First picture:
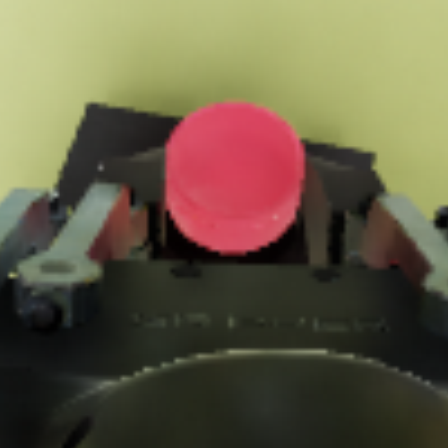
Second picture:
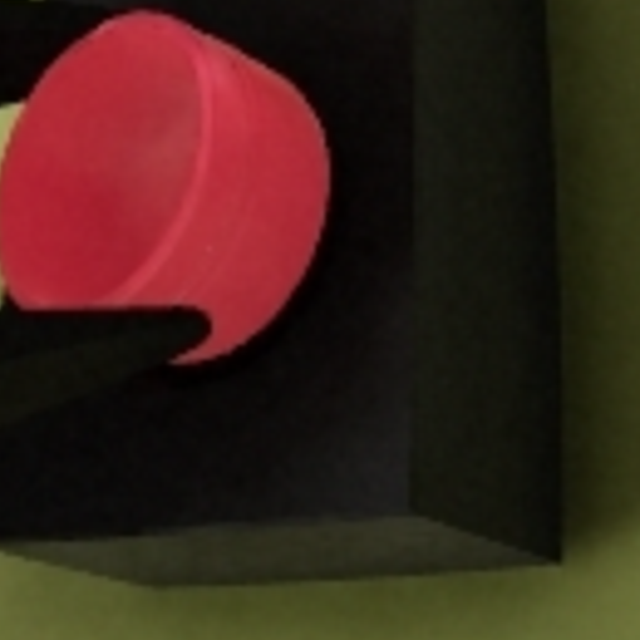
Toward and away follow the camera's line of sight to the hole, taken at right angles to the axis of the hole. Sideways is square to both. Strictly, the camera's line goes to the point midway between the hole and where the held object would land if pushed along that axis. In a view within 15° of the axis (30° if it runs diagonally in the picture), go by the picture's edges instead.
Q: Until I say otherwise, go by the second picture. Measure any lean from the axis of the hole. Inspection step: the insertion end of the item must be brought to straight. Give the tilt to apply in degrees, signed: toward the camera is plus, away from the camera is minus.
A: -3°

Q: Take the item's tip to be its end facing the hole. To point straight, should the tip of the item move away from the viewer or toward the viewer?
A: away

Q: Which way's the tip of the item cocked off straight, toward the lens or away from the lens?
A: Toward

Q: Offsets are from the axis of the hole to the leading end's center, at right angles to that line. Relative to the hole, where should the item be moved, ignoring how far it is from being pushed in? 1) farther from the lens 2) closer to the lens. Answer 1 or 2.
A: 1

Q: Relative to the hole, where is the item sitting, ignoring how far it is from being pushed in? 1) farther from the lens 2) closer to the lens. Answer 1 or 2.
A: 2

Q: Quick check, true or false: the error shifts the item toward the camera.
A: True

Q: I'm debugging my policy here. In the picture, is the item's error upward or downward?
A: Upward

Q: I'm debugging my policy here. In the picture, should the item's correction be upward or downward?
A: Downward

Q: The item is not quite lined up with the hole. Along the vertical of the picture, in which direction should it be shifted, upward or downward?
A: Downward

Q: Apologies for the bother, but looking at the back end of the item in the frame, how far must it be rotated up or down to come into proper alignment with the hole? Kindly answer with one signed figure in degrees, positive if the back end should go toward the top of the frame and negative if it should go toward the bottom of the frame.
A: +4°

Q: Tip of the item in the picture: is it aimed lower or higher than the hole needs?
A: higher
